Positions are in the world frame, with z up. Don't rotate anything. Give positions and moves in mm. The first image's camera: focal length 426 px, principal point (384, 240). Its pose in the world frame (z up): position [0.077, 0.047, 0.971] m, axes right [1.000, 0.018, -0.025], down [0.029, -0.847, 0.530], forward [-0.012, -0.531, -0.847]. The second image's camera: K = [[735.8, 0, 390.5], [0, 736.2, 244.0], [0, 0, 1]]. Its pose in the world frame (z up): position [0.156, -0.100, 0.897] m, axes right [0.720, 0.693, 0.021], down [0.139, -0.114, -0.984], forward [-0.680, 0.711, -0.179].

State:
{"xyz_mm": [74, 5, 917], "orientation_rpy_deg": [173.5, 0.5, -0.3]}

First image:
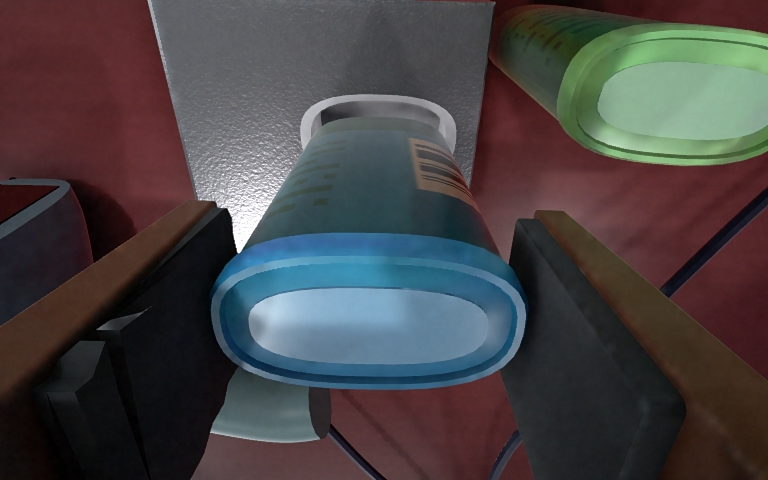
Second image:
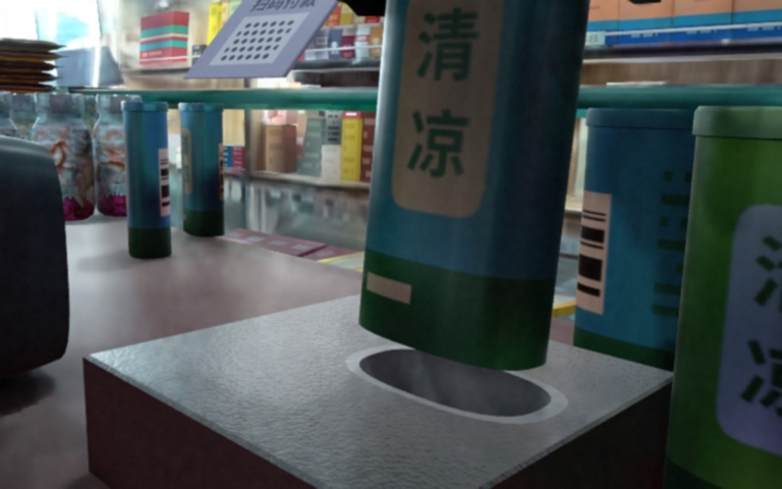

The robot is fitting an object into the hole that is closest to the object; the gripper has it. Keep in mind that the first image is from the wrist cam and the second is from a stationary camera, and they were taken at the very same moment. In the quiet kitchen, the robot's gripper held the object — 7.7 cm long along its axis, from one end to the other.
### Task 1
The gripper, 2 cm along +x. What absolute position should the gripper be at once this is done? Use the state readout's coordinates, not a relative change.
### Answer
[94, 5, 917]
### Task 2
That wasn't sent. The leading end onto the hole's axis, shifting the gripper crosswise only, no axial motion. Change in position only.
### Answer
[0, 2, 0]
